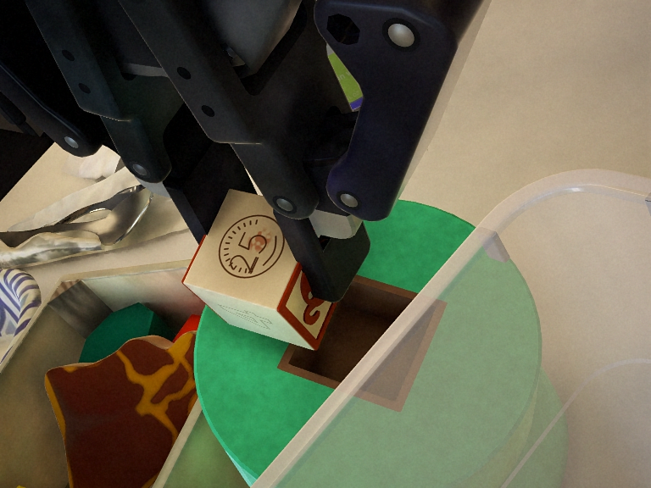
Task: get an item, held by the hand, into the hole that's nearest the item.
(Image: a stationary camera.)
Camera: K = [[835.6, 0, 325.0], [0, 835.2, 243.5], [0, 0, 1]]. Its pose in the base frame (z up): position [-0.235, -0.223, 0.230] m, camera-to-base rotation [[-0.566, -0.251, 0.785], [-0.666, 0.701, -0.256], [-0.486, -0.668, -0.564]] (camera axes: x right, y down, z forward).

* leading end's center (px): (291,291)
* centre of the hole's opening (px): (362,335)
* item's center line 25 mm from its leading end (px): (256,253)
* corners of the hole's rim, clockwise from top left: (333,274), (436,306), (395,402), (288,363)
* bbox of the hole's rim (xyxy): [288, 274, 436, 402]
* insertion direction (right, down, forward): [0.14, 0.56, 0.81]
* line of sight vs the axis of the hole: 29°
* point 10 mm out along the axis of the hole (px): (358,317)
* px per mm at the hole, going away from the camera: 3.1
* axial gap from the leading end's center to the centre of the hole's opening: 9.0 mm
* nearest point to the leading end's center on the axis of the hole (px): (359,319)
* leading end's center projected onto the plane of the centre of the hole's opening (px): (296,307)
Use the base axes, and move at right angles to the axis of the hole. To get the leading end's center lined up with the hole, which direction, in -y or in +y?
-y
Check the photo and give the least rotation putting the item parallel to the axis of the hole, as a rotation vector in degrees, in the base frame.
[11, -3, 5]
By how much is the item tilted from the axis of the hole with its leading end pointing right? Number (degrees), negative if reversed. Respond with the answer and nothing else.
12
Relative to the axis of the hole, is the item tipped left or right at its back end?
left
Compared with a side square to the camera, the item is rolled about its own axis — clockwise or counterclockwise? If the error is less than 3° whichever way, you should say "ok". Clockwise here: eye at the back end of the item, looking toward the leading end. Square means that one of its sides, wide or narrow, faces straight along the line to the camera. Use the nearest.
counterclockwise
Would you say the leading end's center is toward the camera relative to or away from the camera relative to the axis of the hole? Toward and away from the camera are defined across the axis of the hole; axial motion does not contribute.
away
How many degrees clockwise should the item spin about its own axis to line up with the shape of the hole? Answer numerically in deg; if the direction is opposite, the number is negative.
0
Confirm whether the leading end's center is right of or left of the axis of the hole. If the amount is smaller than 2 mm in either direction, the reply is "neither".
left
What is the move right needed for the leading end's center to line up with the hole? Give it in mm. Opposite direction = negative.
15.9
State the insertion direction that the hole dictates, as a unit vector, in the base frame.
[0.41, 0.09, -0.91]
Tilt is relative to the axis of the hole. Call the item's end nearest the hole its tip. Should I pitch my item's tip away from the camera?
No.
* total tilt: 12°
